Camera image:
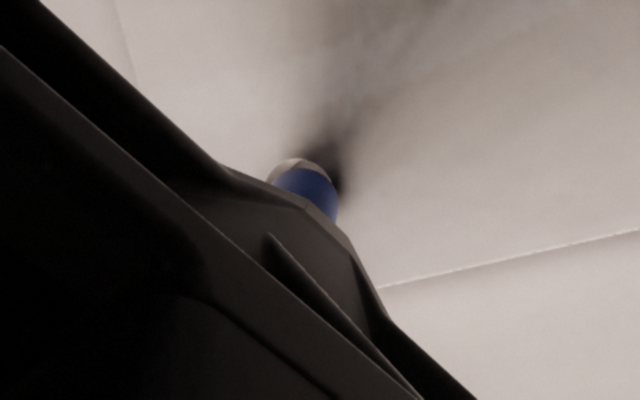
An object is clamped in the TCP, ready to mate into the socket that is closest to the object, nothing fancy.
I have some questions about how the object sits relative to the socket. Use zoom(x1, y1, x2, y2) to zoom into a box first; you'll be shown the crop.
zoom(200, 100, 350, 250)
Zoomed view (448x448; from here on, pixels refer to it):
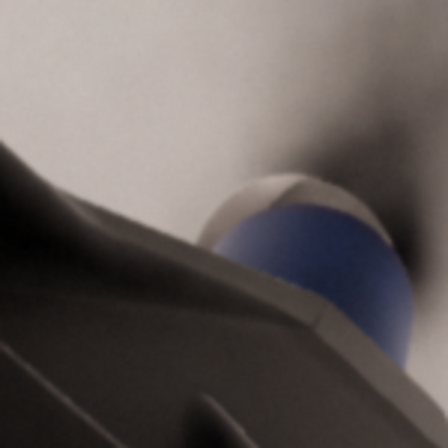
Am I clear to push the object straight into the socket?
Not yet. Tilt the object's back end 18° up in the image and 6° away from the camera, pivoting on its leading end. Shift the object 1.6 mm up in the image and 2.4 mm away from the camera. Then guide it straight in.
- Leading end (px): [306, 304]
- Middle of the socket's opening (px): [292, 287]
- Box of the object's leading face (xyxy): [198, 201, 414, 404]
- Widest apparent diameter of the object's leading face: 217 px
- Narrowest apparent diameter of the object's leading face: 200 px
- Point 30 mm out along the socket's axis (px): [137, 334]
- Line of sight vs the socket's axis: 19°
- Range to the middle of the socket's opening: 14.7 cm
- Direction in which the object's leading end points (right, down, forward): [0.08, -0.36, 0.93]
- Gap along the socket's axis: 5.3 mm
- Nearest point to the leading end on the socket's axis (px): [269, 294]
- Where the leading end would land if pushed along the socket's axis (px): [327, 297]
